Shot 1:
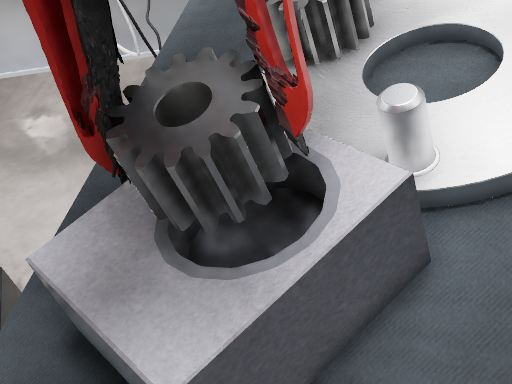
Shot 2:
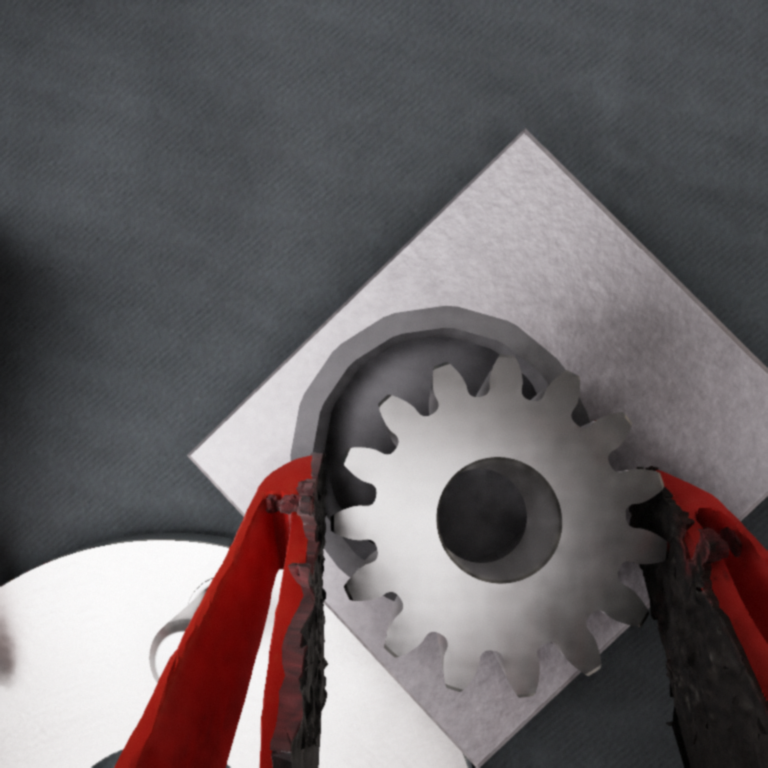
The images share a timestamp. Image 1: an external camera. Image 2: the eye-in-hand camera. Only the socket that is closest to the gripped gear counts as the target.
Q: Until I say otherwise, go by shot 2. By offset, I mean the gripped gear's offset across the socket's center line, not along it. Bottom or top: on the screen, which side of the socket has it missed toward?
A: bottom
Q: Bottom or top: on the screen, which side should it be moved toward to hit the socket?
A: top
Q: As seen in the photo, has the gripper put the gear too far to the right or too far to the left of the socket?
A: It has put it too far to the right.
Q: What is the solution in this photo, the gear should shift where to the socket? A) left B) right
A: A
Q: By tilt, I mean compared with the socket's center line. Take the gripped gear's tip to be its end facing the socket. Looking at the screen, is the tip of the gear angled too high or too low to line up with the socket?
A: Too low
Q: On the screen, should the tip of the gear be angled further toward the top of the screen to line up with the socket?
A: Yes
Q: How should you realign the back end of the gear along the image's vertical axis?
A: Tilt it down
